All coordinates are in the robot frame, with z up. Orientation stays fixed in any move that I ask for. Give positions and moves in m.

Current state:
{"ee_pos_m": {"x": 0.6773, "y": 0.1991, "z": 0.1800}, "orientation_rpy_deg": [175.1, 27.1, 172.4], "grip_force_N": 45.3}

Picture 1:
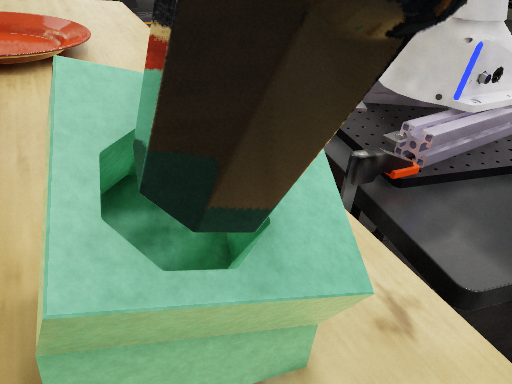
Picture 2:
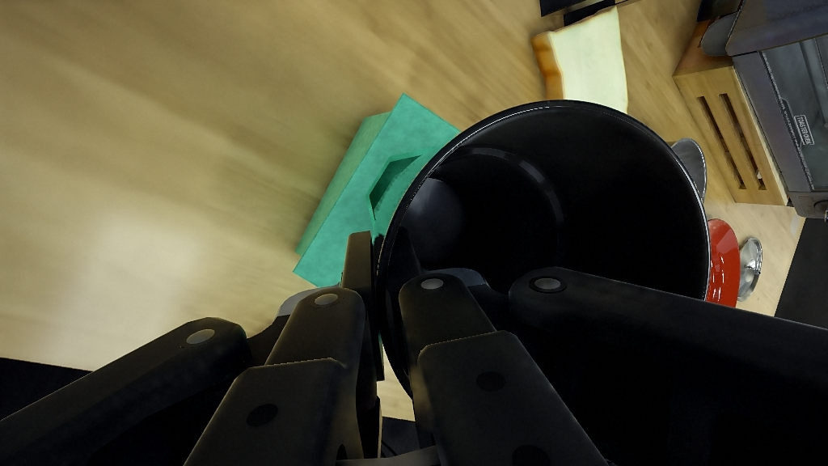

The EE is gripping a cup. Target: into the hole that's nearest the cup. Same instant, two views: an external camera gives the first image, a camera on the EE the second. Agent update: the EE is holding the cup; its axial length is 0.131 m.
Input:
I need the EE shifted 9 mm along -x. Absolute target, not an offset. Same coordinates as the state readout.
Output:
{"x": 0.6683, "y": 0.1991, "z": 0.1800}
